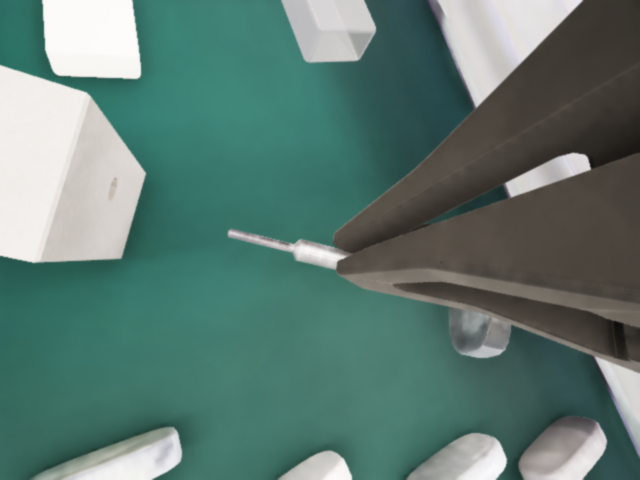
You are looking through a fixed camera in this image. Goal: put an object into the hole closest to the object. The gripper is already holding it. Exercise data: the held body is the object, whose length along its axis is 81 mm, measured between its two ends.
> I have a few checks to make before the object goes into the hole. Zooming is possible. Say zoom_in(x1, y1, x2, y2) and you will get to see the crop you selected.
zoom_in(10, 30, 340, 360)
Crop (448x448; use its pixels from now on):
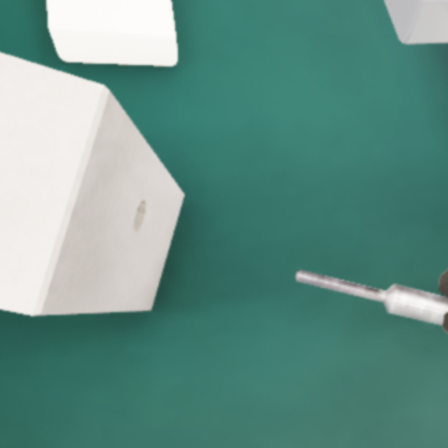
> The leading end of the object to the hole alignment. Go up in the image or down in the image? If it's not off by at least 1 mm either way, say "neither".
Up
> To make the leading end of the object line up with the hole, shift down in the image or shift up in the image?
Up
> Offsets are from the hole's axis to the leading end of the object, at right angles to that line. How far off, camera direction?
4 mm too close to the camera.
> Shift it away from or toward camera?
Away
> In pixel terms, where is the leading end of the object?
[296, 274]
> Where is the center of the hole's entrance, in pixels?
[139, 216]
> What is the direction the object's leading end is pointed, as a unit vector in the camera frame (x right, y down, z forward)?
[-0.94, -0.24, -0.24]
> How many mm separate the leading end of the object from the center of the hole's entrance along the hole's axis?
30 mm
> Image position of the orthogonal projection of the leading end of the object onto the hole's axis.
[299, 258]
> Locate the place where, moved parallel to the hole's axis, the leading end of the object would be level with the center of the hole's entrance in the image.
[130, 232]
